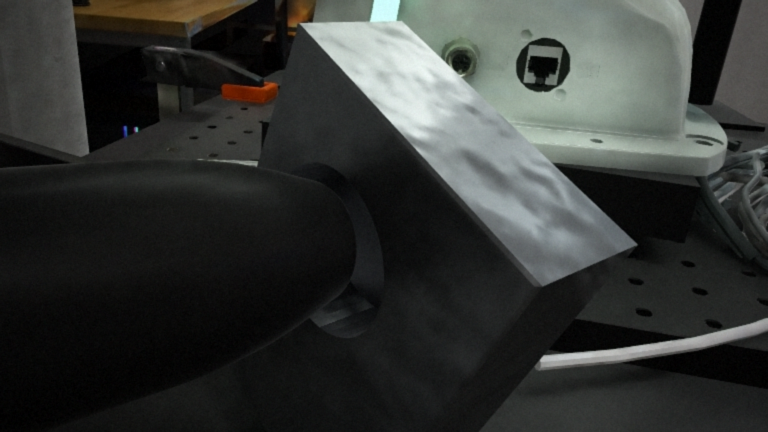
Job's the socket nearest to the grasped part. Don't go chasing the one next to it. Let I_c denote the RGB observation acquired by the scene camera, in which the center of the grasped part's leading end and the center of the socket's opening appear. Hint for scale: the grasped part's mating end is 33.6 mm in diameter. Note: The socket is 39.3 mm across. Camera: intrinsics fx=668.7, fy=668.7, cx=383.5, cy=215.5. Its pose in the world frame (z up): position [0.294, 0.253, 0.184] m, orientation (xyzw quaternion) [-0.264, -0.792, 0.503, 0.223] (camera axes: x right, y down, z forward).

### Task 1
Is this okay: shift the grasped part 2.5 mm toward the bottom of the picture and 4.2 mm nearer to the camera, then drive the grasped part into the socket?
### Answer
No. That move goes the wrong way. Swing the grasped part's rear end 3° toward the bottom of the picture and 7° further from the camera, pivoting on its leading end. Move the grasped part 2.5 mm toward the bottom of the picture and 4.2 mm further from the camera. Then push it straight in.
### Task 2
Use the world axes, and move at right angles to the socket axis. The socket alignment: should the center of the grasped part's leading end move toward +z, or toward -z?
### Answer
-z
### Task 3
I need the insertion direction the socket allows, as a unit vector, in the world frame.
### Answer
[-1.00, -0.01, 0.00]
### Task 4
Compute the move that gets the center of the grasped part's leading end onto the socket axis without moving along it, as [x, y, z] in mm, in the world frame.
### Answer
[0.0, -2.2, -4.4]
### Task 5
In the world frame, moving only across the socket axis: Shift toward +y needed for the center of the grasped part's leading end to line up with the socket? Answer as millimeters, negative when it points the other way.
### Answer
-2.2
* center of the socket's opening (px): (324, 251)
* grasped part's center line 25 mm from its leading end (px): (216, 259)
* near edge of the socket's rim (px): (378, 236)
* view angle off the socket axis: 57°
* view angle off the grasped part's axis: 50°
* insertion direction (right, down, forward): [0.75, -0.20, 0.63]
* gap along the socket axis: 3.0 mm
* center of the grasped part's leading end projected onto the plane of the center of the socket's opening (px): (331, 237)
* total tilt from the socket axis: 7°
